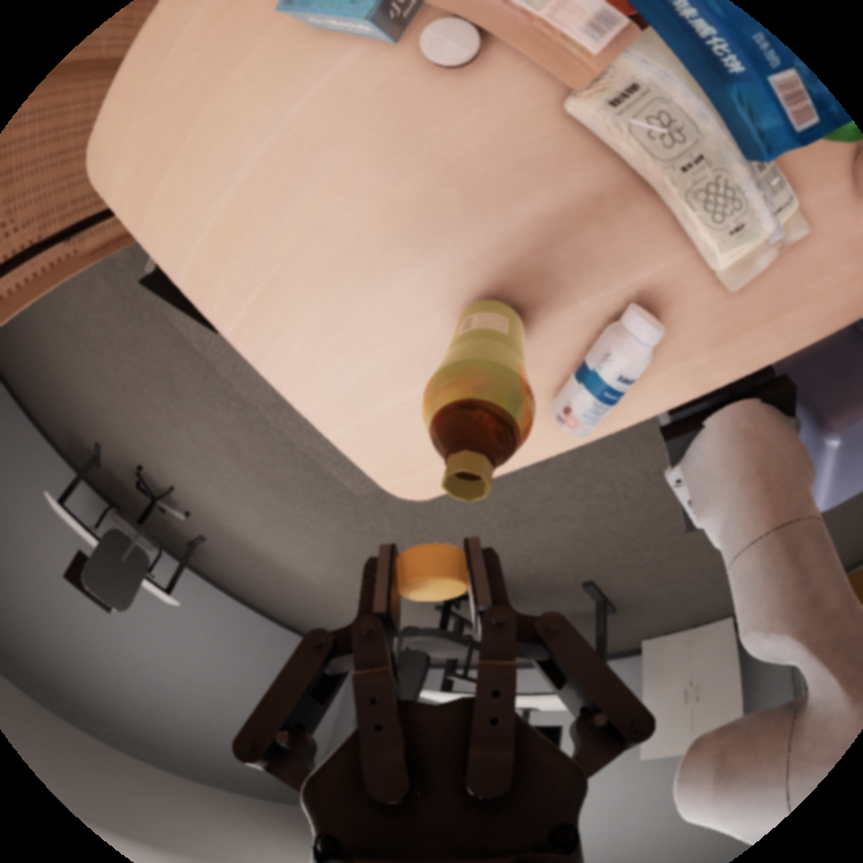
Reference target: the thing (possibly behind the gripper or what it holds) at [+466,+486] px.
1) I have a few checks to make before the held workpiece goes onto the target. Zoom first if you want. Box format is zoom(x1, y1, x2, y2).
zoom(360, 440, 540, 620)
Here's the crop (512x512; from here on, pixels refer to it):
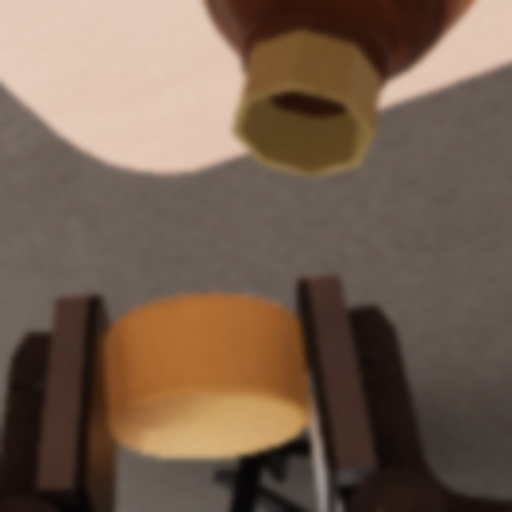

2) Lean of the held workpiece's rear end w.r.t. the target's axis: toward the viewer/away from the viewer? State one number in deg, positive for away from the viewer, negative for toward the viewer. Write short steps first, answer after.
If it were straight, the held workpiece would be seen about 63° from end-on
It's seen about 65° from end-on
Its rear end leans 65 - 63 = 2° away from the viewer, so its leading end points toward the viewer
So: 2

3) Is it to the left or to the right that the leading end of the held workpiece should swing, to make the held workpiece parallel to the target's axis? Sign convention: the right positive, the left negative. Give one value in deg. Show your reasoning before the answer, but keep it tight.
Leading end at [203, 335]
10 mm back along its center line: [207, 392]
If it were straight, that would be at [189, 390]
The difference has a component of 17.4 px to the right
At about 6.62 px/mm, that's 17.4 / 6.62 = 2.6 mm
Its rear end leans asin(2.6 / 10) = 15° that way, so its leading end points to the left
So: 15

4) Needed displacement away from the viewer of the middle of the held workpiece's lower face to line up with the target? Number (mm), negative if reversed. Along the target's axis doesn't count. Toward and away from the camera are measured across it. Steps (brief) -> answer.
Leading end at [203, 335], target at [302, 133]
Gap along the axis ≈ 40.1 mm
Pushed straight on, it lands at [248, 141]
Its miss has a component of 18.7 px away from the viewer
Scale that way ≈ 3.48 px/mm
Offset = 18.7 / 3.48 = 5.4 mm
So: -5.4

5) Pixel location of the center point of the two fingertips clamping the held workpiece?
[205, 353]

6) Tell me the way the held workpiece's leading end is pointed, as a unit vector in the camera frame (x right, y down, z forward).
[-0.06, -0.70, 0.71]

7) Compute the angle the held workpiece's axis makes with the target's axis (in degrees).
15
